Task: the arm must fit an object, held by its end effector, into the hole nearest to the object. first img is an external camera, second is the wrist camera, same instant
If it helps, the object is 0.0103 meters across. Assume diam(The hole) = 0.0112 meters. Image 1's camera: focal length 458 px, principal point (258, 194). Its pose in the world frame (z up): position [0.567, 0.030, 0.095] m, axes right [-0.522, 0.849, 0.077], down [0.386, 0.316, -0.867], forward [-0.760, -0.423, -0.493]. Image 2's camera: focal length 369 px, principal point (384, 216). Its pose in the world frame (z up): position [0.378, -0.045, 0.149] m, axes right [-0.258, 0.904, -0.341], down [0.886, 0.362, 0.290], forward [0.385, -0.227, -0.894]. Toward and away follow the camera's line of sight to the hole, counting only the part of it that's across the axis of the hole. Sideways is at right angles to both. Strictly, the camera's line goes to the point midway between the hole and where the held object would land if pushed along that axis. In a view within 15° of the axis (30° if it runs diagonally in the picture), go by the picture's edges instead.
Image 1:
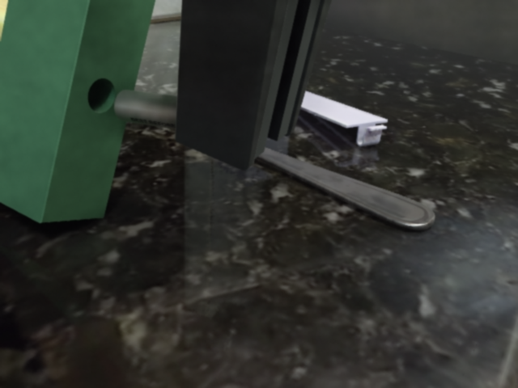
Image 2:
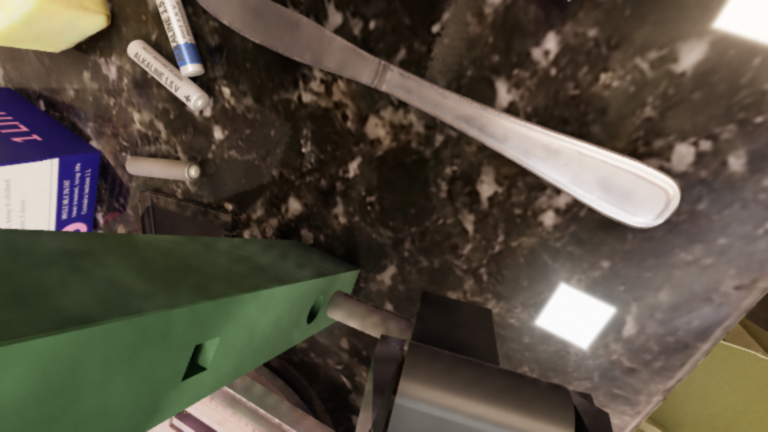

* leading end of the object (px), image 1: (123, 105)
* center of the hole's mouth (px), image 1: (101, 95)
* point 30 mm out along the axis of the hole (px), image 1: (173, 118)
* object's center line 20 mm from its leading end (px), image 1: (174, 112)
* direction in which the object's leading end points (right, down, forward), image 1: [-0.91, -0.19, 0.36]
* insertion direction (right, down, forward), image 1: [-0.85, -0.32, 0.42]
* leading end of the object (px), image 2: (332, 302)
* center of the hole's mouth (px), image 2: (315, 309)
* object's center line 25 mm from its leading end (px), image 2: (394, 328)
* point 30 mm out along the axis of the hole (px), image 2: (388, 345)
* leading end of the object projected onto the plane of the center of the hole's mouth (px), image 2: (321, 297)
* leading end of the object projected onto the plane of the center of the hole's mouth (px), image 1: (112, 101)

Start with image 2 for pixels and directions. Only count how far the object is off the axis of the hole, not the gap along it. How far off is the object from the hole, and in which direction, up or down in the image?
5 mm up

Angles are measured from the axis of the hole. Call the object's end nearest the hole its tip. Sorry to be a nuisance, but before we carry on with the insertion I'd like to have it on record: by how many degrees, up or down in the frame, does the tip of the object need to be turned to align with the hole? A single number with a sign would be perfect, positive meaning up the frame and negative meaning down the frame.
+3°

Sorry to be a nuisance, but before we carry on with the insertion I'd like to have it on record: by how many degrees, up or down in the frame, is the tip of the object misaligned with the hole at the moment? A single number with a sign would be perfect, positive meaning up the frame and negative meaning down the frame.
-3°

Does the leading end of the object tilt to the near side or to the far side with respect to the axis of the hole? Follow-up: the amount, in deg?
far side, 9°

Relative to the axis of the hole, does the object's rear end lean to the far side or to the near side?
near side

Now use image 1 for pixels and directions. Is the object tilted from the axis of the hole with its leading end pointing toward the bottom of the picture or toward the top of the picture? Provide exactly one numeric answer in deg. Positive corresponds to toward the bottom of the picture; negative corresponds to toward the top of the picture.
+8

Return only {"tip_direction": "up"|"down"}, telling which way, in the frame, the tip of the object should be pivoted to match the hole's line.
{"tip_direction": "up"}
